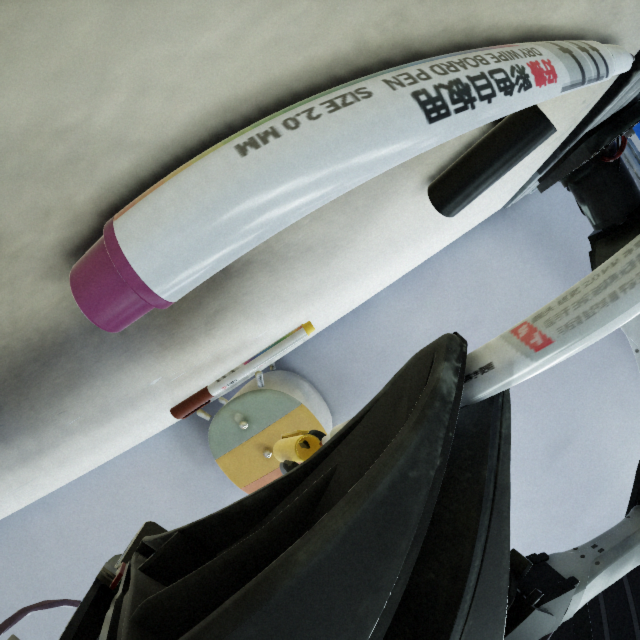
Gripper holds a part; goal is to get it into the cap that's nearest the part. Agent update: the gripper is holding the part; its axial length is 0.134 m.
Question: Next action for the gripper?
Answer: Tilt the part's rear end 6° down in the image and 12° closer to the camera, pivoting on its leading end. Move the part 2.6 mm closer to the camera. Then push it straight in.
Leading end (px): x=320, y=444
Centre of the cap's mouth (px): x=308, y=448
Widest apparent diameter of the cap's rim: 24 px
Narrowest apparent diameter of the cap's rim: 23 px
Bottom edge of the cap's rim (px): x=310, y=460
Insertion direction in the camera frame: [-0.32, 0.41, 0.85]
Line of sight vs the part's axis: 32°
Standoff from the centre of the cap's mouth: 6.6 mm
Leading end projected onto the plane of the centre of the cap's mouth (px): x=314, y=445
